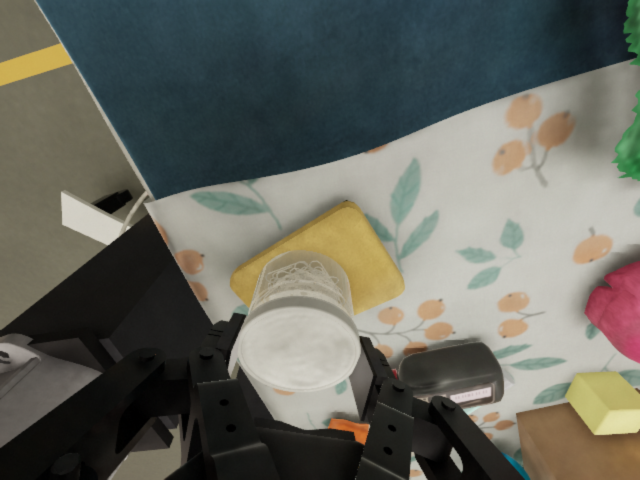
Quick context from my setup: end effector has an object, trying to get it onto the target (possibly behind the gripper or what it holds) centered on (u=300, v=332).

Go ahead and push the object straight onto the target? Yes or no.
Yes. It's lined up and straight, so guide it straight on.
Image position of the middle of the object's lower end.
(299, 341)
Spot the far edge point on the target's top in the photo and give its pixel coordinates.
(297, 367)
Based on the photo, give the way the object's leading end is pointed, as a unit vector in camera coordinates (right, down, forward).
[0.01, -0.49, 0.87]
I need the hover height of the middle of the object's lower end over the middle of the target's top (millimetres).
6.8
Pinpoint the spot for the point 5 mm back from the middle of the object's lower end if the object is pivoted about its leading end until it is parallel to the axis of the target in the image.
(299, 349)
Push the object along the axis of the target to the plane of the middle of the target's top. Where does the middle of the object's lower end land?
(300, 331)
